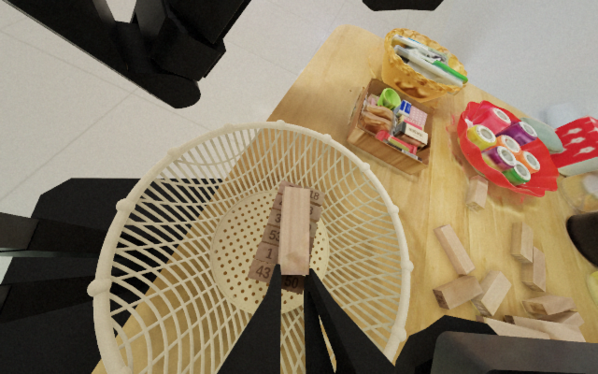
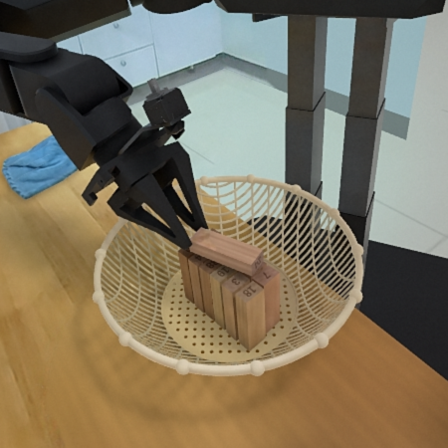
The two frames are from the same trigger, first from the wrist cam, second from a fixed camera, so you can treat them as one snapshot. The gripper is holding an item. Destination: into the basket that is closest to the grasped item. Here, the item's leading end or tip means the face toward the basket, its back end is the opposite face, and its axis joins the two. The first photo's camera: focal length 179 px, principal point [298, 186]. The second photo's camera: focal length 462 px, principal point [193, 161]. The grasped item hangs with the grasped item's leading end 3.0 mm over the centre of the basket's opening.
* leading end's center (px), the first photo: [292, 229]
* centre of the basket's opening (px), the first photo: [282, 238]
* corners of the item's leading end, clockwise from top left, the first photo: [282, 191], [305, 194], [304, 273], [277, 273]
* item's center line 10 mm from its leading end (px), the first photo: [295, 228]
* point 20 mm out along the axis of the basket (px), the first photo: [286, 235]
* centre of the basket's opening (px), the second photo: [224, 250]
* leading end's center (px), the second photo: [226, 255]
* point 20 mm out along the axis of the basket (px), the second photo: [222, 234]
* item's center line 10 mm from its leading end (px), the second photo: [225, 247]
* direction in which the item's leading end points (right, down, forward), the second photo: [0.12, 0.84, 0.53]
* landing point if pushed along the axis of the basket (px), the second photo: [226, 258]
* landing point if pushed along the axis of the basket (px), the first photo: [292, 230]
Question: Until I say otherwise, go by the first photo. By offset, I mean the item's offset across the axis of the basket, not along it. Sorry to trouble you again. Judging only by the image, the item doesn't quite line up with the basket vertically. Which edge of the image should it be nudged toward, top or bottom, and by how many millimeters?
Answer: Bottom, 7.1 mm
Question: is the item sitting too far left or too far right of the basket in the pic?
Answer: too far right
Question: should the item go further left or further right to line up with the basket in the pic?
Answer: further left
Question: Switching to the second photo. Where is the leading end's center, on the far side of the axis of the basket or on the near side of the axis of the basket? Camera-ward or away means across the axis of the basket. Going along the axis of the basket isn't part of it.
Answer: near side
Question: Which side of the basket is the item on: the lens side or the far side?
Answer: the lens side
